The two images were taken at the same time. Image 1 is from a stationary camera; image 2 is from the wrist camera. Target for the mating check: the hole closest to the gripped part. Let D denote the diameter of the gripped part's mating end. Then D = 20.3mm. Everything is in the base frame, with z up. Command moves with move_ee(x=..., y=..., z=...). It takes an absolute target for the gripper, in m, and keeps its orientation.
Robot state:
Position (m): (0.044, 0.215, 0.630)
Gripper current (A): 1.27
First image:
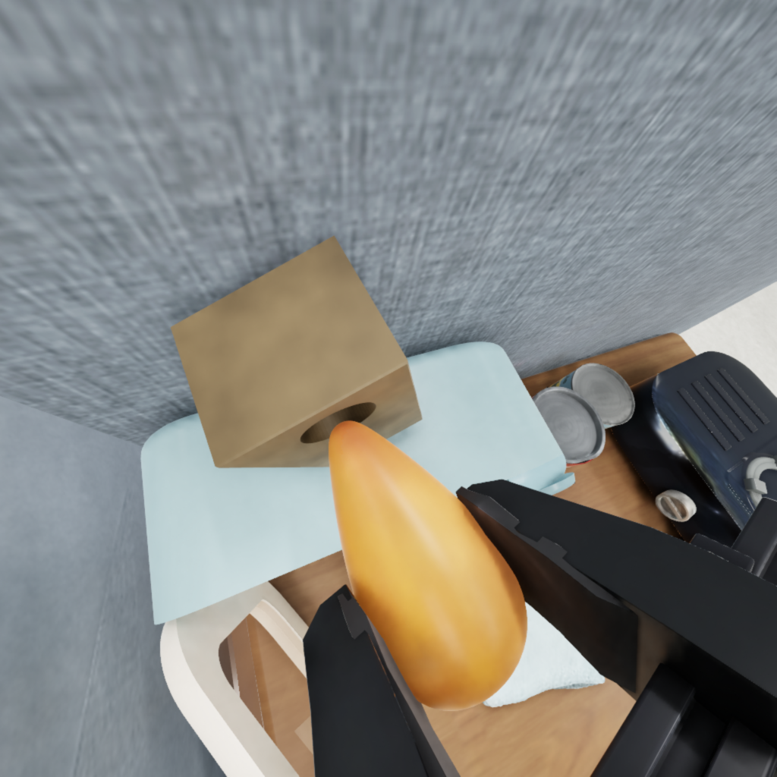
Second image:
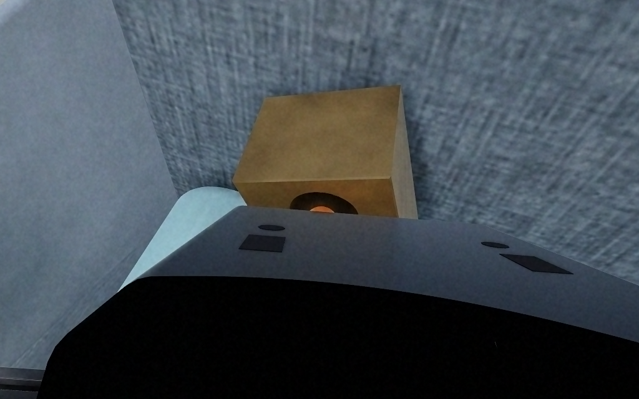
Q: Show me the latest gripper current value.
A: 1.27 A
